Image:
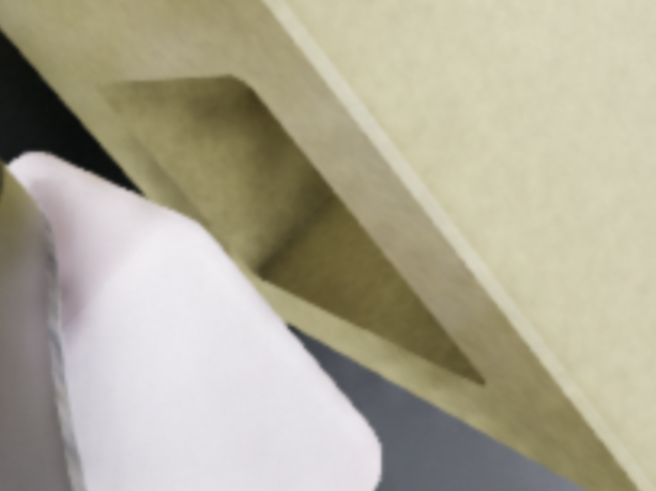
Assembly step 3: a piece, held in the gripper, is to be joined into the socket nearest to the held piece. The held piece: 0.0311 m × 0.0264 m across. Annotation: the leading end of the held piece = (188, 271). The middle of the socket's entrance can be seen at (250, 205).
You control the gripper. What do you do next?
Twist the piece 6.0 degrees anticlockwise, as seen from its rear end. Then slide it straight in.

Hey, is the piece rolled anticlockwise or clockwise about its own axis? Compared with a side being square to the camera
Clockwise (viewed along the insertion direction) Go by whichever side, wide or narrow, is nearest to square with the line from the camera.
clockwise

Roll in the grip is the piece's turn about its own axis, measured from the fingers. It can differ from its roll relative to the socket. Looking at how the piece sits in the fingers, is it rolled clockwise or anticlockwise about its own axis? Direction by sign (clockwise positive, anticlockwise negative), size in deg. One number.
-1.0

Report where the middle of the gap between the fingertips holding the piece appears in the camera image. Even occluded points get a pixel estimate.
(51, 375)

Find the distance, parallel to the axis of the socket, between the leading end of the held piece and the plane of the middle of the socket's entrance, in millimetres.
7.7 mm

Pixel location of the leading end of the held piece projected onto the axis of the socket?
(188, 270)

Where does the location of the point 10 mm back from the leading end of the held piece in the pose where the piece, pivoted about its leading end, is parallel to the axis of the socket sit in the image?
(102, 361)

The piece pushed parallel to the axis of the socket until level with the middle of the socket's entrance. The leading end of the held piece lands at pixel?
(251, 206)
